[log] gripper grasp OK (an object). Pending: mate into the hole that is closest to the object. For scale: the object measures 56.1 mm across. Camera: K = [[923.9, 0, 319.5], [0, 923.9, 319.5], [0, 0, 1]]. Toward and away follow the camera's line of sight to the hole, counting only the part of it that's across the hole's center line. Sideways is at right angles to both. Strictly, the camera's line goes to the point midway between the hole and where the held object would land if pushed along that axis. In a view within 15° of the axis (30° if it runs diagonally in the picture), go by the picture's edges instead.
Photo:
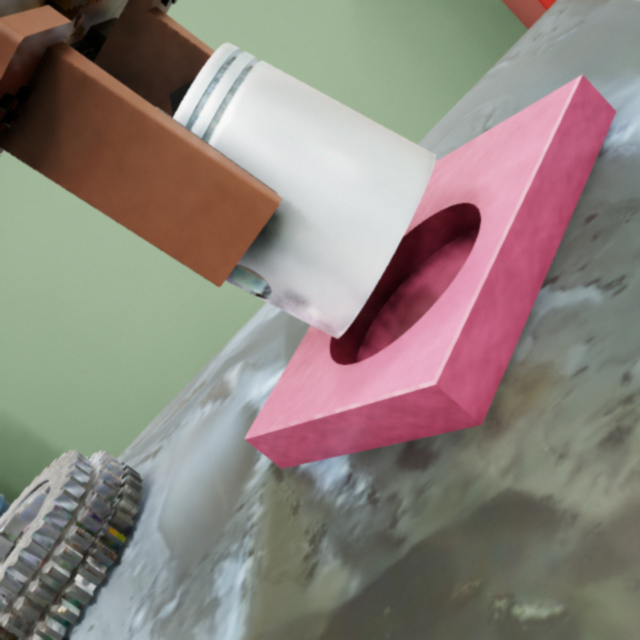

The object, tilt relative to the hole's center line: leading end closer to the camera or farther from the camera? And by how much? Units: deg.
11° closer
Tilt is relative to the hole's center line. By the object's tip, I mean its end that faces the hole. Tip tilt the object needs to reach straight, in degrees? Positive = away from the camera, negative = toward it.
+11°
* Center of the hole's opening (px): (401, 282)
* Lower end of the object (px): (384, 247)
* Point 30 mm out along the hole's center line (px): (322, 209)
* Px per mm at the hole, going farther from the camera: 1.2
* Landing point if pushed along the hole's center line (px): (409, 270)
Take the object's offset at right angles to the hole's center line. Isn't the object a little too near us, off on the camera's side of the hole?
No
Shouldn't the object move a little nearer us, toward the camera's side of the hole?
Yes
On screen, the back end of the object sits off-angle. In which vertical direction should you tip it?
Up
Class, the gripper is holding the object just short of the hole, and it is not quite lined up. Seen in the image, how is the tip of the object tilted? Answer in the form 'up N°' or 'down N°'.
up 14°
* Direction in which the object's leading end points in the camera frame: [0.88, 0.46, 0.08]
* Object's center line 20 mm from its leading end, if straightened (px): (331, 198)
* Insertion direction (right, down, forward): [0.72, 0.62, 0.29]
